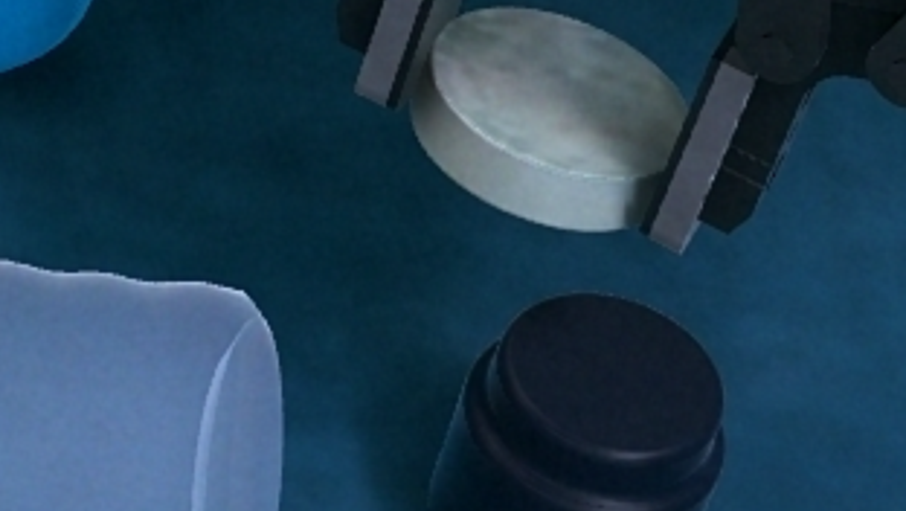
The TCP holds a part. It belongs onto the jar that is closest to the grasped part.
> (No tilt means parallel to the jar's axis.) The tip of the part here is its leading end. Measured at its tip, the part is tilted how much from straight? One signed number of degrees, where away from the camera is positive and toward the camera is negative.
-8°
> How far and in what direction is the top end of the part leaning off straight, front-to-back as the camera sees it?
8° away from the camera
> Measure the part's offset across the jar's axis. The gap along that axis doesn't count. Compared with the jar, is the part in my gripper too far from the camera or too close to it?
It's too far from the camera.
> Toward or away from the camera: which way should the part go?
Toward the camera
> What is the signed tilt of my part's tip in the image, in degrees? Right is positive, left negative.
-2°
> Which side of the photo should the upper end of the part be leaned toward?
The left.
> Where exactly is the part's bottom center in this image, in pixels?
x=540, y=146
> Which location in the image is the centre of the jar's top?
x=614, y=371
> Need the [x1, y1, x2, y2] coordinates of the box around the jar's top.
[501, 287, 726, 458]
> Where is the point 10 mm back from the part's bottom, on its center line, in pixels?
x=562, y=91
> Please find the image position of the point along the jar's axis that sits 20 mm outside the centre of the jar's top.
x=651, y=277
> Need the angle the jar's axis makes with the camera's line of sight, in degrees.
47 deg
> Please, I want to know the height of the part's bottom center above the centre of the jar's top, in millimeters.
29.3 mm
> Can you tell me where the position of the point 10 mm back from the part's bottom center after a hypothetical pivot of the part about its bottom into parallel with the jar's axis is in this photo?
x=558, y=96
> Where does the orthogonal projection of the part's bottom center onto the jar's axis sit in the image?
x=668, y=231
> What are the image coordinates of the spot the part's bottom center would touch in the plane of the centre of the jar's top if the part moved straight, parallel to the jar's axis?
x=489, y=287
